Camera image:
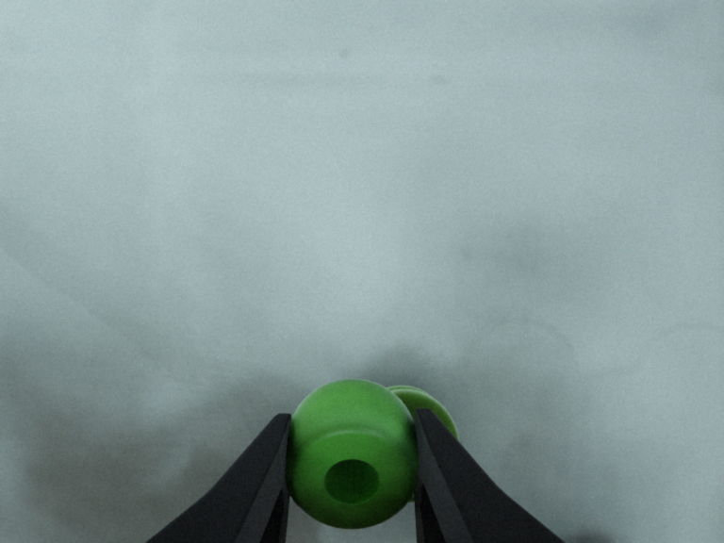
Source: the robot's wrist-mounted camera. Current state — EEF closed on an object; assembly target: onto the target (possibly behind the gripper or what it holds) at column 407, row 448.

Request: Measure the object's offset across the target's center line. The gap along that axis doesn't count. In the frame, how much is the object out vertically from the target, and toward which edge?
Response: 7.4 mm, toward the top edge
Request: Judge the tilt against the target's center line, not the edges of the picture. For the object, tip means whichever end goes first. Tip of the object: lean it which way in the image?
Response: Right
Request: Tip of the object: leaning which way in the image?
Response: Left
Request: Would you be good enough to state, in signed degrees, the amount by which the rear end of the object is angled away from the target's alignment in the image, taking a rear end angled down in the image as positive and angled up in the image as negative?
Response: +29°
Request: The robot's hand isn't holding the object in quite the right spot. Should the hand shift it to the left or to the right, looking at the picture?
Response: It should shift it to the right.
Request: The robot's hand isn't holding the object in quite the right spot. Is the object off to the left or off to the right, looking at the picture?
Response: It's off to the left.
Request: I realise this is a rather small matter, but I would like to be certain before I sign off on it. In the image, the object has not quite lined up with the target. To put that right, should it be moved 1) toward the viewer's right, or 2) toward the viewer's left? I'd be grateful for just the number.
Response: 1
